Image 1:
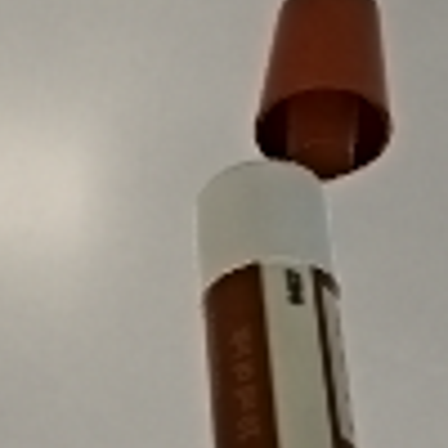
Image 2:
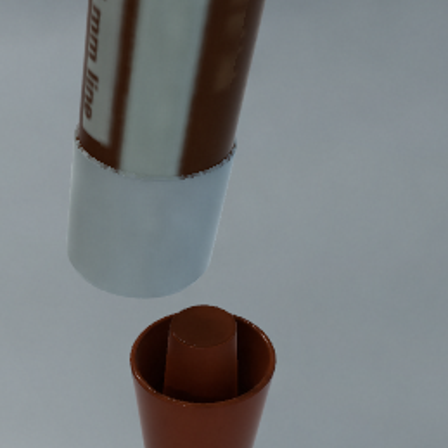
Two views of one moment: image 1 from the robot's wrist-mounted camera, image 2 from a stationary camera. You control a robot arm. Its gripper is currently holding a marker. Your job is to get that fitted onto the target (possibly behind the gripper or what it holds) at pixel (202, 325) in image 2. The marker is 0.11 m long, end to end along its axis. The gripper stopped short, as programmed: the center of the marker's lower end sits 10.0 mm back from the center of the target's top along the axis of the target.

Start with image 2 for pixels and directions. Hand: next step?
Tilt the marker's tail end 8° to the left, pivoting on its leading end. Move the marker 8.3 mm to the right and 2.0 mm nearer to the camera. Then slide it straight on.
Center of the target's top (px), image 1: x=320, y=163
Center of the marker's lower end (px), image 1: x=258, y=201
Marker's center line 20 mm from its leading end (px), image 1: x=271, y=322
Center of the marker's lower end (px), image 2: x=136, y=256
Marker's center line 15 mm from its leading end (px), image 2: x=152, y=149
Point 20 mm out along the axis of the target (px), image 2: x=208, y=193
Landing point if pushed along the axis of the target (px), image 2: x=138, y=315
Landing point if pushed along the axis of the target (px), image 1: x=263, y=145
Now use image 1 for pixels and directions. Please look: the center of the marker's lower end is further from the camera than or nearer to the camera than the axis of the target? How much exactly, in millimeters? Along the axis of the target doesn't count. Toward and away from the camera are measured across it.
Nearer, 3.2 mm
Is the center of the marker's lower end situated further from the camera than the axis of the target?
No
